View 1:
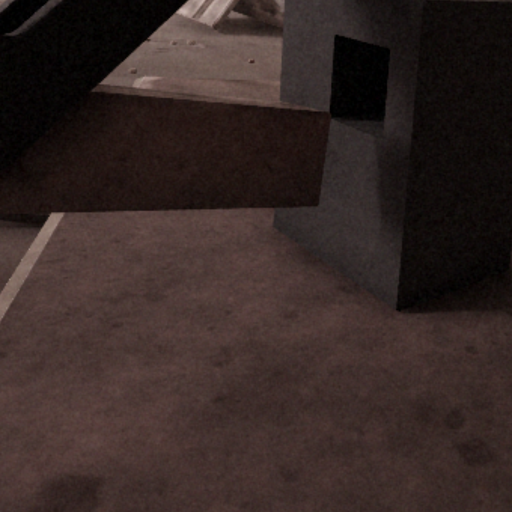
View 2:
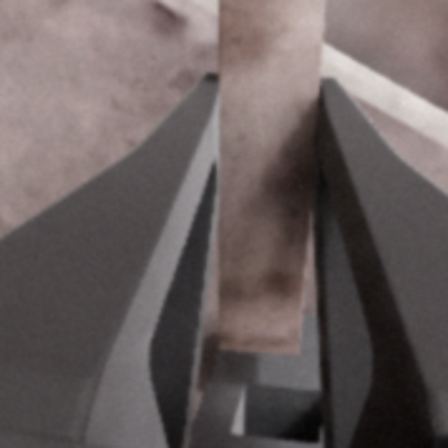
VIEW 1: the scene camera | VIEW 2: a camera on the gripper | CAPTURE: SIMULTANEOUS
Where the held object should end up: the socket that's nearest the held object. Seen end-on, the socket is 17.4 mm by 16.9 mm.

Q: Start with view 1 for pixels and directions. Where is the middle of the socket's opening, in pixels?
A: (357, 85)
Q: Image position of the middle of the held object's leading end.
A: (301, 151)
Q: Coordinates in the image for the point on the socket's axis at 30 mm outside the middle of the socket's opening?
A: (205, 96)
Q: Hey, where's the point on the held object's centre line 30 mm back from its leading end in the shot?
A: (118, 144)
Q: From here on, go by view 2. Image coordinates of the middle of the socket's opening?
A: (280, 412)
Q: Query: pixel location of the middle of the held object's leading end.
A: (260, 327)
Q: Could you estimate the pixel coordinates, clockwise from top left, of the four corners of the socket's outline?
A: (245, 383), (325, 391), (318, 443), (230, 433)
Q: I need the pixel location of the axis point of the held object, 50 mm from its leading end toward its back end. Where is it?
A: (268, 121)
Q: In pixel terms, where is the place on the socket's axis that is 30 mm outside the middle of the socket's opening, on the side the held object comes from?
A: (287, 298)
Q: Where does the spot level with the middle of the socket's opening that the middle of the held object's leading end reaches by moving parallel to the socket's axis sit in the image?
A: (258, 381)
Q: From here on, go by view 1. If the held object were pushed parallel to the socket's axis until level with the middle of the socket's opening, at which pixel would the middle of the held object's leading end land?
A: (373, 141)
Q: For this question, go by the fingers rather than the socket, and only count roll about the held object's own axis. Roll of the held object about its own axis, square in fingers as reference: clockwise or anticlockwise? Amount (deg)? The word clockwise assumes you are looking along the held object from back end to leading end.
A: clockwise, 2°
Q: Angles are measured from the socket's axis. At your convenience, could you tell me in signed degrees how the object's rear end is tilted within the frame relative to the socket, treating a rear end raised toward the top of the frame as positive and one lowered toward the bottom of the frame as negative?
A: +9°
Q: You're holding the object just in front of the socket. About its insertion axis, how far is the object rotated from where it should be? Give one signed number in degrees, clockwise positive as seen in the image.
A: -6°
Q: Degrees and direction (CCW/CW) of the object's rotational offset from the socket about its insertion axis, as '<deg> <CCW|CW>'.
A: 6 CCW
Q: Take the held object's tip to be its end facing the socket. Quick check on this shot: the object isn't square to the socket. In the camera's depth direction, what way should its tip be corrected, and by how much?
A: Toward the camera, 2°
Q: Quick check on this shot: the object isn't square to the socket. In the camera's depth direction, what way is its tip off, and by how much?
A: Away from the camera, 2°
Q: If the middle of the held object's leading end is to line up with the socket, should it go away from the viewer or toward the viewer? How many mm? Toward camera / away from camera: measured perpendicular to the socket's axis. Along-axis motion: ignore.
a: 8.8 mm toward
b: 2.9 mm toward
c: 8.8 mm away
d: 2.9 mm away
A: d
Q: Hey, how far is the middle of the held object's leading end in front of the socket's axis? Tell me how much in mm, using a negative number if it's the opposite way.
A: 2.9
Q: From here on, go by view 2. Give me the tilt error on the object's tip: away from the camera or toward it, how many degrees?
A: Away from the camera, 9°
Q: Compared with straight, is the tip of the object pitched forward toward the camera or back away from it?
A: The tip is pitched back away from the camera.
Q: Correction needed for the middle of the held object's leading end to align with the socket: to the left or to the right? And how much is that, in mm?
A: right, 4.9 mm
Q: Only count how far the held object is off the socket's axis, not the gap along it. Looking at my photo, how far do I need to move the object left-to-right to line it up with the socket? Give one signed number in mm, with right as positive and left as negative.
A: +4.9 mm
